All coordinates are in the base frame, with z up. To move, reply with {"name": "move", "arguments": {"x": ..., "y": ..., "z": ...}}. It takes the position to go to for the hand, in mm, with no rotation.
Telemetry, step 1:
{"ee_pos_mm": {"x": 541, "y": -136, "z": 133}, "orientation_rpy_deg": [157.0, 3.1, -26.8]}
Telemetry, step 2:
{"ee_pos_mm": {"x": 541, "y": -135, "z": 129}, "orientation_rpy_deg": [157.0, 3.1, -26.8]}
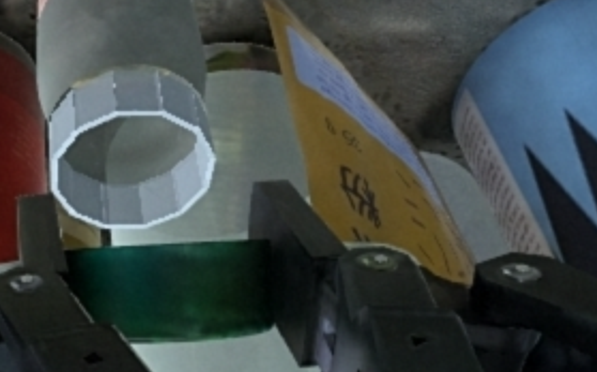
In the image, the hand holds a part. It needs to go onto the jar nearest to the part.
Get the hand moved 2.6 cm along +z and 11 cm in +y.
{"name": "move", "arguments": {"x": 541, "y": -25, "z": 155}}

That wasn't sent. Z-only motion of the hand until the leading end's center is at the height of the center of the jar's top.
{"name": "move", "arguments": {"x": 541, "y": -135, "z": 102}}
